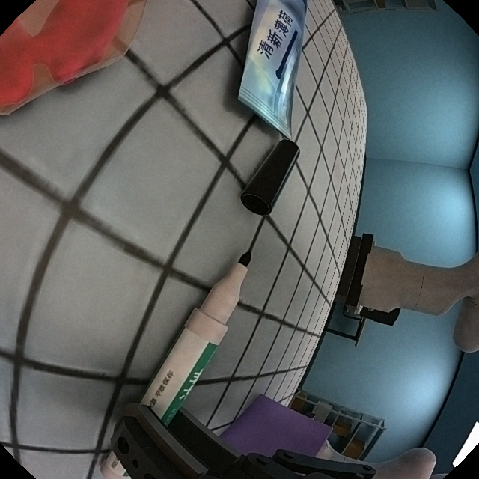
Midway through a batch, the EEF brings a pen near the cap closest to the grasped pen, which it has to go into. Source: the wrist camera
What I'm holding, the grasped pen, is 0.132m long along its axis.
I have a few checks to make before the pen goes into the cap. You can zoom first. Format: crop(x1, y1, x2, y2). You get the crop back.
crop(200, 160, 350, 310)
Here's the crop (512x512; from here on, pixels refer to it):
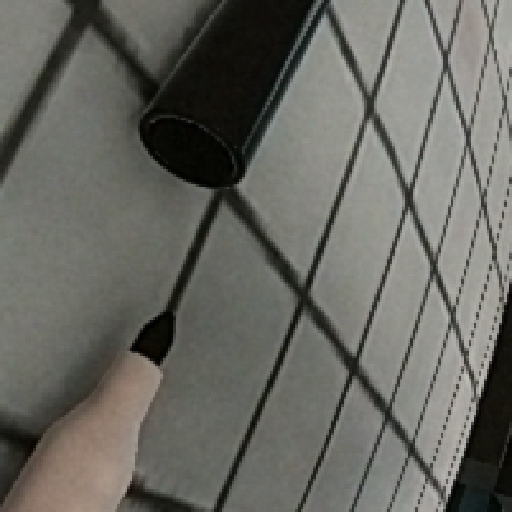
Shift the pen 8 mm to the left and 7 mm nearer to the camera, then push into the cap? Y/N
Yes. It's already straight, so go ahead.
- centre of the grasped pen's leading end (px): (169, 314)
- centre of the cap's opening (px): (189, 152)
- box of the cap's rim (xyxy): [147, 119, 232, 183]
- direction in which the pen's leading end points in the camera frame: [0.48, -0.80, 0.35]
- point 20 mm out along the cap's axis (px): (113, 282)
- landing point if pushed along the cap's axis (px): (229, 204)
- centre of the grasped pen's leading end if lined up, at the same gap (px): (123, 265)
